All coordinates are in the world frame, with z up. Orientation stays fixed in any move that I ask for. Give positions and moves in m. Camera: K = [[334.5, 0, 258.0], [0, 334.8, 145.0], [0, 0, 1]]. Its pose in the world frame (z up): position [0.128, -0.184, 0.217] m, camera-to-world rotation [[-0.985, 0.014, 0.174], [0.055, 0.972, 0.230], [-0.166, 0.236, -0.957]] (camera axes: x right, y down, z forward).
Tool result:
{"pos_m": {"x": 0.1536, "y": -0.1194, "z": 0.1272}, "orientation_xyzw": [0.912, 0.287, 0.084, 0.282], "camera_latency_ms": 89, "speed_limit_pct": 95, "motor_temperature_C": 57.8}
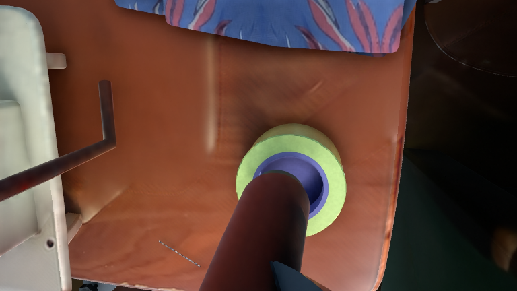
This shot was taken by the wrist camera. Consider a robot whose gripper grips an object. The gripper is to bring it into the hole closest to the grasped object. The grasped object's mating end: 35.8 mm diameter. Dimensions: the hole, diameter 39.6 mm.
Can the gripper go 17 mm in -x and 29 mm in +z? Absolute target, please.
{"x": 0.1366, "y": -0.1194, "z": 0.1562}
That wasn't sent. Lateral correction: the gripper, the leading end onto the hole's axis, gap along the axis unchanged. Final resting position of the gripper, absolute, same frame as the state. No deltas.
{"x": 0.1477, "y": -0.1201, "z": 0.1272}
